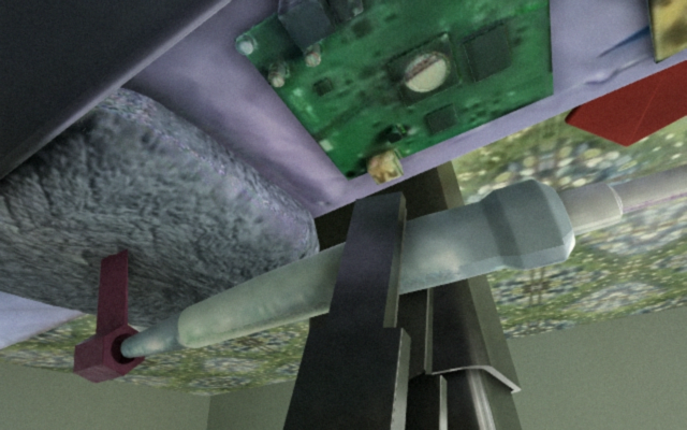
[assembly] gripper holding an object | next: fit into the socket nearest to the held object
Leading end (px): [128, 348]
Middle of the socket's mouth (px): [125, 348]
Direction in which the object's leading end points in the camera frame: [-0.90, 0.33, 0.30]
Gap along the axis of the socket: 2 mm
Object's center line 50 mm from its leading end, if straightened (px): [218, 320]
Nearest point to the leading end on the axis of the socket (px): [128, 347]
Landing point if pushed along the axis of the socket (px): [125, 349]

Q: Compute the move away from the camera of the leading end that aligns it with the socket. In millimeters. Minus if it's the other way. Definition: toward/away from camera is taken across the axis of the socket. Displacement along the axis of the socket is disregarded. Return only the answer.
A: 0

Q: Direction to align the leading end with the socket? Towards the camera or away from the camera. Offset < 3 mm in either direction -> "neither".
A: neither

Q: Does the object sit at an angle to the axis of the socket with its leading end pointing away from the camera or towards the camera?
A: Towards

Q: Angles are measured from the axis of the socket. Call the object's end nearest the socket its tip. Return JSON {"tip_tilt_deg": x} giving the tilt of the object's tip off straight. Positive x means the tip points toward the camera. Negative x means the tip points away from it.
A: {"tip_tilt_deg": 4.5}
